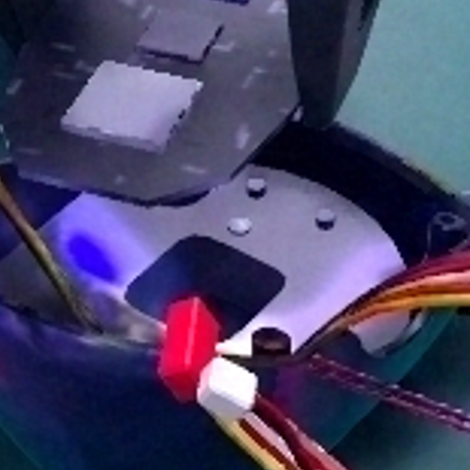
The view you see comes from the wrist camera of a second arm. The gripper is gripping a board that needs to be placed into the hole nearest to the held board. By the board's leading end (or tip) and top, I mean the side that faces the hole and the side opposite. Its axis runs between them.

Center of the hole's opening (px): (205, 287)
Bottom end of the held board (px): (175, 186)
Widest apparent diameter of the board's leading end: 79 px
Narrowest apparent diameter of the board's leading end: 51 px
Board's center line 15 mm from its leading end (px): (173, 106)
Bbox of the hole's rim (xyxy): [112, 228, 297, 352]
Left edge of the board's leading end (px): (134, 186)
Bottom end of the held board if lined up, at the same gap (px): (202, 151)
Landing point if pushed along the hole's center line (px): (179, 323)
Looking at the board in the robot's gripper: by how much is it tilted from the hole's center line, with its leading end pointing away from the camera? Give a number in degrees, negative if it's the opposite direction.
+1
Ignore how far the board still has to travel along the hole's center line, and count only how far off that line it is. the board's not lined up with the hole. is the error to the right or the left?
to the left
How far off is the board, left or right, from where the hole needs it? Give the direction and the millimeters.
4 mm left
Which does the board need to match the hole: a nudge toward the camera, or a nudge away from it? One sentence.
It needs a nudge away from the camera.
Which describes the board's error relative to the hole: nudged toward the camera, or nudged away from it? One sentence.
It's nudged toward the camera.
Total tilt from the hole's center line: 1 degree
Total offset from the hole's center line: 9 mm
